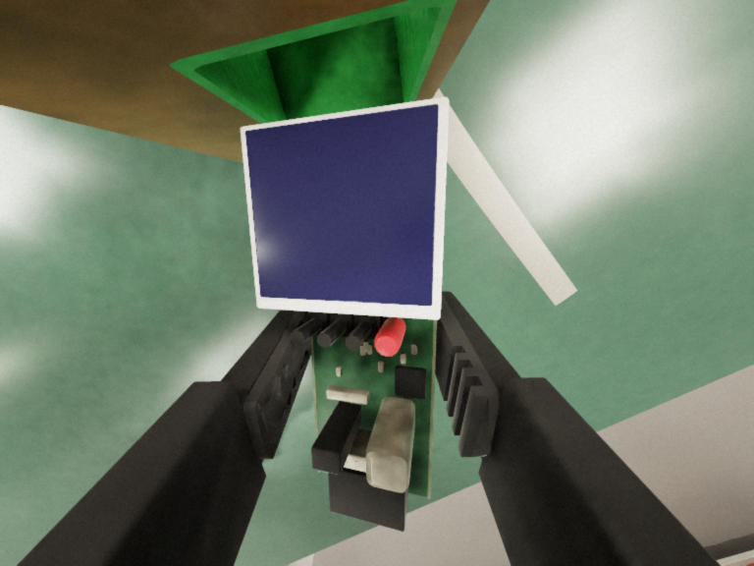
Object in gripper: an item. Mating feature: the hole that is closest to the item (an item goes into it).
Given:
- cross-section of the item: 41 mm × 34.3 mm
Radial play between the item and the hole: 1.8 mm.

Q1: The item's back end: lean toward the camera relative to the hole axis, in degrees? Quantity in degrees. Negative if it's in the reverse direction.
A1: +11
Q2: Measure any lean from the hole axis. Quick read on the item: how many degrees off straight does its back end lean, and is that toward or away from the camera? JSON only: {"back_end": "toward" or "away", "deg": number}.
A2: {"back_end": "toward", "deg": 11}
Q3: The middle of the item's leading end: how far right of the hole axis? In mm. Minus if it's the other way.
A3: +4
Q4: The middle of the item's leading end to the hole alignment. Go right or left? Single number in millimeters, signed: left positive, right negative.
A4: +4
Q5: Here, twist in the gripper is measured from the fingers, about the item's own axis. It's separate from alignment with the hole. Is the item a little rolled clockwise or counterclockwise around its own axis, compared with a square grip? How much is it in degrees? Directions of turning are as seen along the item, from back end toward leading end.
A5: 14 degrees counterclockwise
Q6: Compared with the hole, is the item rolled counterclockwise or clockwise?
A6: Counterclockwise
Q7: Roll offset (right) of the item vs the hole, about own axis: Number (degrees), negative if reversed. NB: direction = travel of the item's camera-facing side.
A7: -13
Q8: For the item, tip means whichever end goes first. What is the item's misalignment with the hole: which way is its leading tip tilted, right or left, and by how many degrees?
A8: Right, 11 degrees
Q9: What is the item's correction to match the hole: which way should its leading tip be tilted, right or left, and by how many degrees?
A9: Left, 11 degrees
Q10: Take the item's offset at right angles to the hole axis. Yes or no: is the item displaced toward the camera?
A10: Yes
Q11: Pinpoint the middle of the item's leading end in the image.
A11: (367,158)
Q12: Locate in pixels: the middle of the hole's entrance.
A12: (336,97)
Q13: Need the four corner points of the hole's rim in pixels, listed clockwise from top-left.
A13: (190,68), (442,4), (405,111), (291,137)
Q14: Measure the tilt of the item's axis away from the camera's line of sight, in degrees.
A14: 71
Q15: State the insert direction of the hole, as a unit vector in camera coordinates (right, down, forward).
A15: [-0.19, -0.92, -0.35]
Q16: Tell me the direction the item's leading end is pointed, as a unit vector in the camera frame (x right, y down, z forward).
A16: [-0.01, -0.99, -0.16]
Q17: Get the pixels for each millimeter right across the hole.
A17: 4.2
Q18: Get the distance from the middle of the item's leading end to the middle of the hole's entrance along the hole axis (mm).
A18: 14
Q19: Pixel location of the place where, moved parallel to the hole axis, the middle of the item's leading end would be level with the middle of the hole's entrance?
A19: (353,83)
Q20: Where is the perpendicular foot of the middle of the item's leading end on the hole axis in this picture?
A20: (350,164)
